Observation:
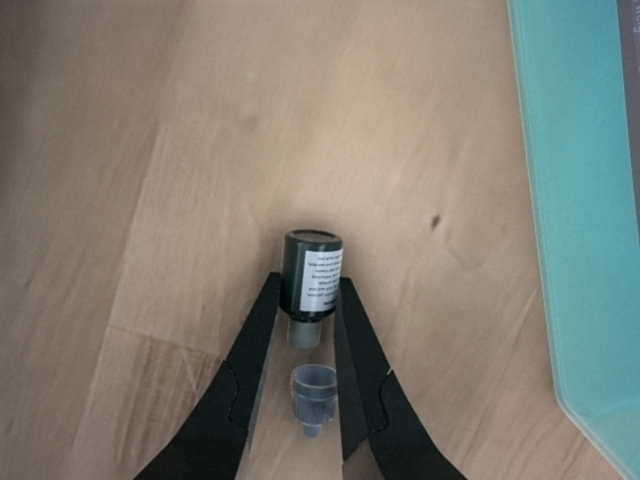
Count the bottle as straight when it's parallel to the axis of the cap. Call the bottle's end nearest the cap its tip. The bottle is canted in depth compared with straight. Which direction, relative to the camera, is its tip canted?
Away from the camera

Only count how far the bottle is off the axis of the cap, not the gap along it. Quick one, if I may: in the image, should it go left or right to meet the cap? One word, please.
right

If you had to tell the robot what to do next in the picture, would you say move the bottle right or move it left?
I'd say move it right.
